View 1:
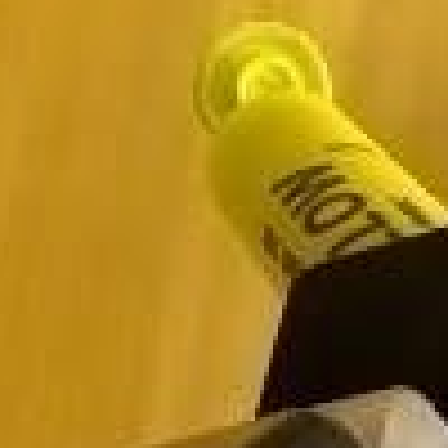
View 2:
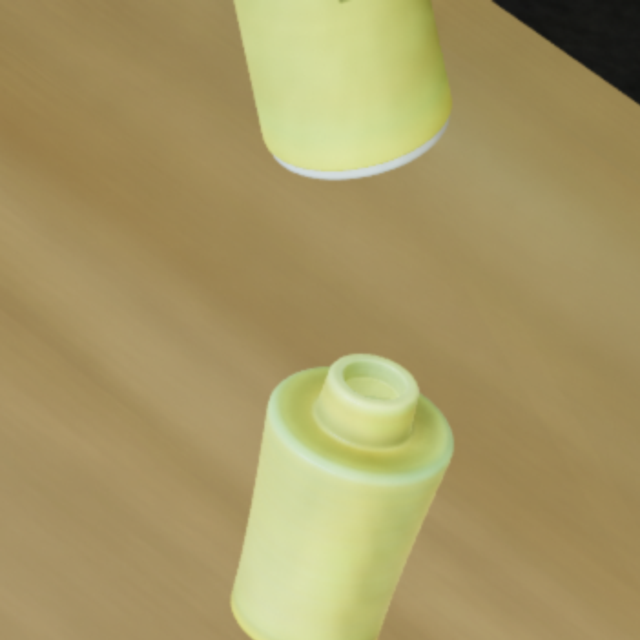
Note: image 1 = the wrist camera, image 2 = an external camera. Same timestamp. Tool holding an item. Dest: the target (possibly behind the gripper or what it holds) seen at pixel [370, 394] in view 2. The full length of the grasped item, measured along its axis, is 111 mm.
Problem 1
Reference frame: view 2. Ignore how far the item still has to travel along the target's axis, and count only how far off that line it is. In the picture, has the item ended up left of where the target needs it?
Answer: Yes

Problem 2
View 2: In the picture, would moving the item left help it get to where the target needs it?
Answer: No

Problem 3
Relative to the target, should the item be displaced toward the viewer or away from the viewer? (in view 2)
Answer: Toward the viewer

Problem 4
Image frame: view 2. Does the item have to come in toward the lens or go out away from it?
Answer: in

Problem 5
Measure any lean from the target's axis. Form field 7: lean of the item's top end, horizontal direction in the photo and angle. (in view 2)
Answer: Left, 23.8°
